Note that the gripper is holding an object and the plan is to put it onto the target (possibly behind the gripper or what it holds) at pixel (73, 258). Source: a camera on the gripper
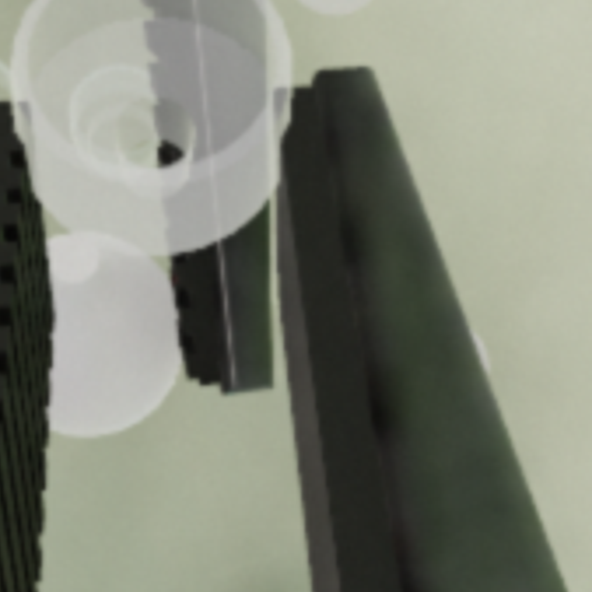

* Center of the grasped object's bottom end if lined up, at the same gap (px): (57, 166)
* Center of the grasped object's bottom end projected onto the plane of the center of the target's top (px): (158, 260)
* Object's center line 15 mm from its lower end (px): (152, 72)
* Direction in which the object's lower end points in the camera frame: [-0.07, 0.45, 0.89]
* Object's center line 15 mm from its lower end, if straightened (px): (151, 84)
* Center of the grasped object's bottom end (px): (155, 168)
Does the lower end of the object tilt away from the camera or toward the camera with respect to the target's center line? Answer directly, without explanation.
Toward
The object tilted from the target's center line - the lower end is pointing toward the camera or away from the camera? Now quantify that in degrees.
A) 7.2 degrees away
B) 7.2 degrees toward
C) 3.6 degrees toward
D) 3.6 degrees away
C
